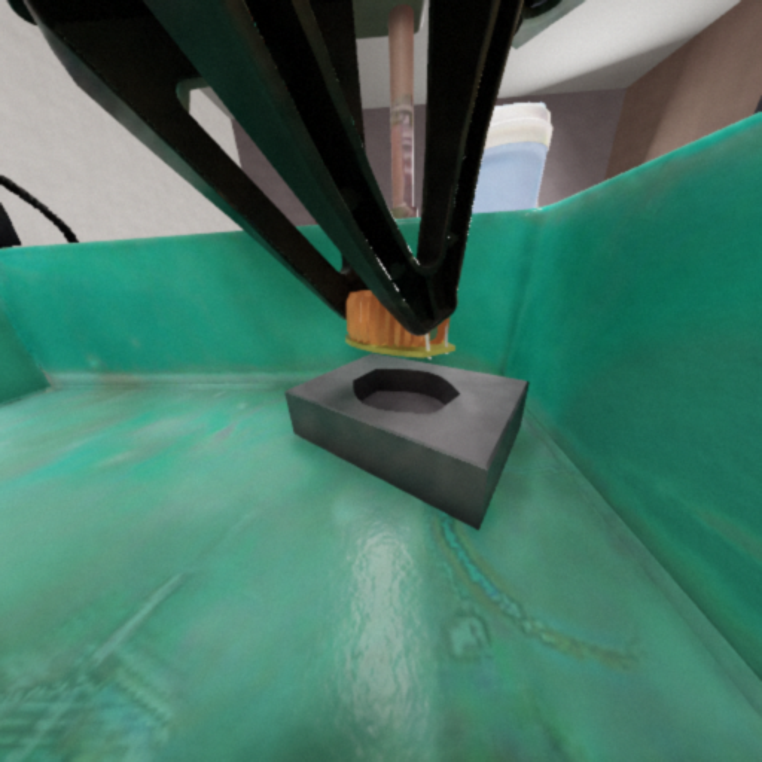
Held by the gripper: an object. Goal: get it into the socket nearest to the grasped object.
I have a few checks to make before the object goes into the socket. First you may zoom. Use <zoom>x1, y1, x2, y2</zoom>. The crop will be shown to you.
<zoom>310, 250, 540, 480</zoom>
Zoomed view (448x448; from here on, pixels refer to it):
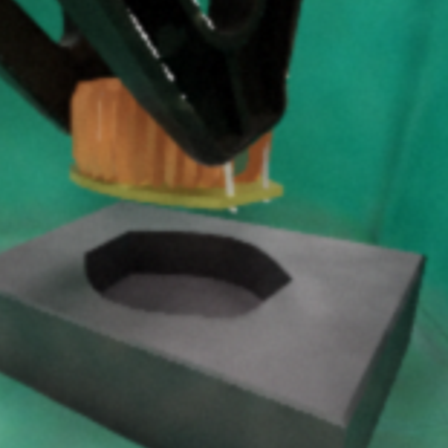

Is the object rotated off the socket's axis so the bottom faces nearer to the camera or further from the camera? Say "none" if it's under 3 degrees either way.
Nearer

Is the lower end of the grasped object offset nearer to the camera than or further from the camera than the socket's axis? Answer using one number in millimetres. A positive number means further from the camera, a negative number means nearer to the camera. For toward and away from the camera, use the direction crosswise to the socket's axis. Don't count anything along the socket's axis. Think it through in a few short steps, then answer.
Bottom at (165, 186), socket at (180, 265)
Gap along the axis ≈ 13.2 mm
Pushed straight in, it lands at (167, 260)
Its miss has a component of 5.8 px further from the camera
Scale that way ≈ 2.47 px/mm
Offset = 5.8 / 2.47 = 2.3 mm
Answer: 2.3

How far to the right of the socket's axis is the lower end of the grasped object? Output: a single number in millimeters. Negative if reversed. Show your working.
Bottom at (165, 186), socket at (180, 265)
Gap along the axis ≈ 13.2 mm
Pushed straight in, it lands at (167, 260)
Its miss has a component of 12.3 px to the left
Scale that way ≈ 5.9 px/mm
Offset = 12.3 / 5.9 = 2.1 mm
Answer: -2.1

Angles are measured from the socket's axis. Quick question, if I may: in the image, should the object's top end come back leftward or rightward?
It should come back 5° leftward.

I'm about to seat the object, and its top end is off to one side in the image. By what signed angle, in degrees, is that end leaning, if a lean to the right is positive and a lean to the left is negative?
5°
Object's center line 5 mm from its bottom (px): (167, 154)
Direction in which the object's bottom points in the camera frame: [-0.04, 0.94, 0.33]
